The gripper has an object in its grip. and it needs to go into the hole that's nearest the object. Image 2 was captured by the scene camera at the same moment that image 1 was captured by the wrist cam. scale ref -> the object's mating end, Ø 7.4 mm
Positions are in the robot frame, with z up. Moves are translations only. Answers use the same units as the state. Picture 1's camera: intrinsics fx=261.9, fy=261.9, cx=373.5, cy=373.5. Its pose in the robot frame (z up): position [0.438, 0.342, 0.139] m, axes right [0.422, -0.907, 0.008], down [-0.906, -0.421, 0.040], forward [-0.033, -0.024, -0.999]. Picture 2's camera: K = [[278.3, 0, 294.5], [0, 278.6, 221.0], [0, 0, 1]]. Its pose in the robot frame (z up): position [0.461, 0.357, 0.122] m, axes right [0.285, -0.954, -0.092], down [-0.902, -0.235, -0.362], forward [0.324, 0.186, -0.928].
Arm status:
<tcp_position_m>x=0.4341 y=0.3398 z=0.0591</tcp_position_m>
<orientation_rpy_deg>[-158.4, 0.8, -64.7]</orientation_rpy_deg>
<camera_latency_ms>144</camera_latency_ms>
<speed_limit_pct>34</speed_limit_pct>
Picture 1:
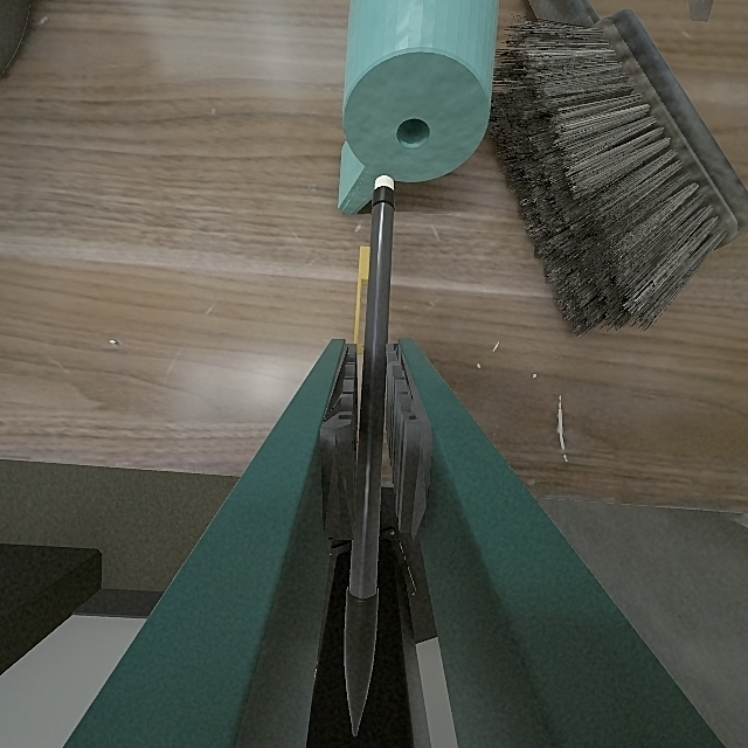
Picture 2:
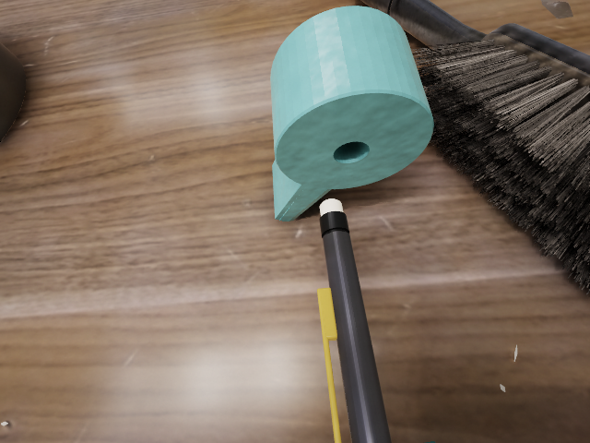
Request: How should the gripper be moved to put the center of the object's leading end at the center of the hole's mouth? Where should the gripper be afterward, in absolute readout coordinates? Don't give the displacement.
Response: x=0.4518 y=0.3378 z=0.0592
